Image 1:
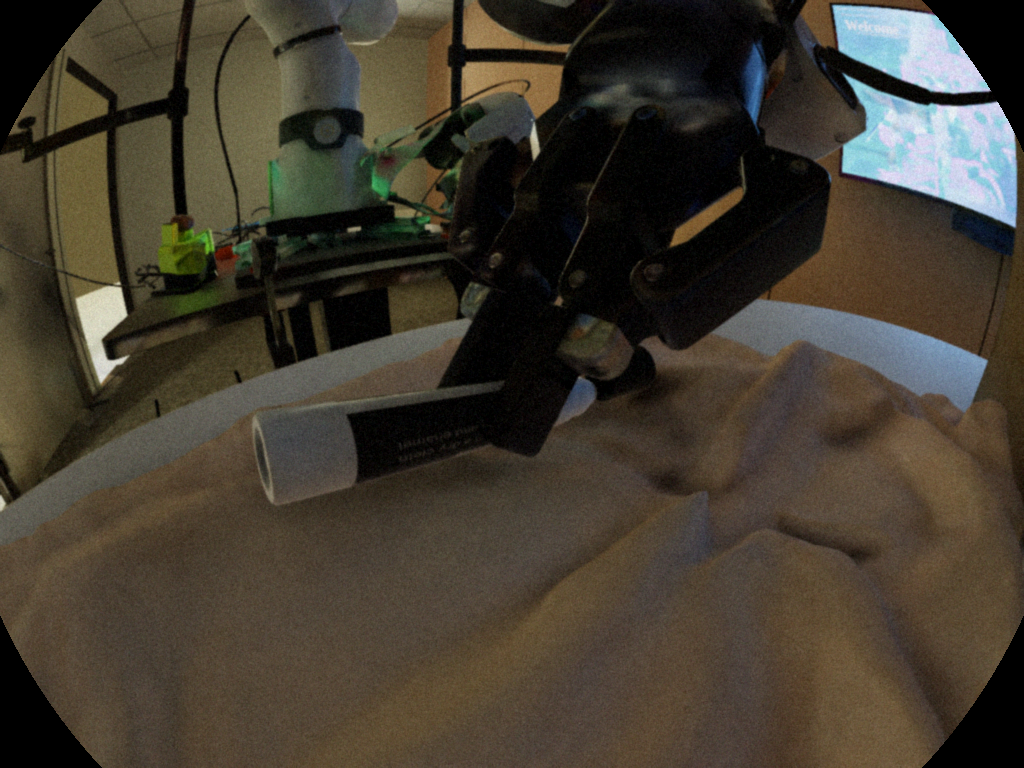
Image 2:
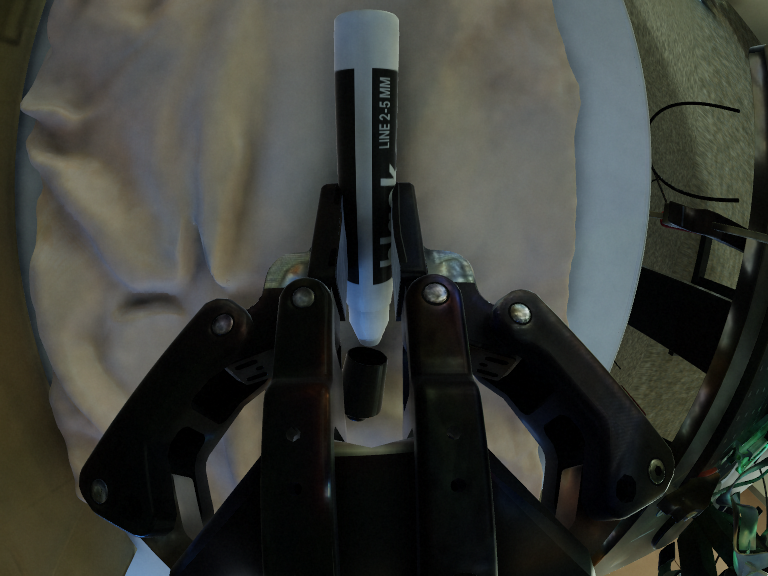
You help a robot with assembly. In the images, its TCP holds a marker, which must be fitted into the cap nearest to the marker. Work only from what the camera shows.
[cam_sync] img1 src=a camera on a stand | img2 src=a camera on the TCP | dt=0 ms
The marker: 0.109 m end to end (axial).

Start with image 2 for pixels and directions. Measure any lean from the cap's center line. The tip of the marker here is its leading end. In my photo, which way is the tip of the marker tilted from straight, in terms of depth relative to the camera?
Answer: Away from the camera

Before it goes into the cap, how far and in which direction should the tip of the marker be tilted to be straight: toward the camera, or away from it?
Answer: 15.5° toward the camera

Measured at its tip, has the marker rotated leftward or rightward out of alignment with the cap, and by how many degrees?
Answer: Rightward, 9.5°

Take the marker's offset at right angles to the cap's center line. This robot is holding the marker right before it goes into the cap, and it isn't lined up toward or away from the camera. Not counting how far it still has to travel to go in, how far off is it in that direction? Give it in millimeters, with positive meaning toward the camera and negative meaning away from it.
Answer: -2.7 mm

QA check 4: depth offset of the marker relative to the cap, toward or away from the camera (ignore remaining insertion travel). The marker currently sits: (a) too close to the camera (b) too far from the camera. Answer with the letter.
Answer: b
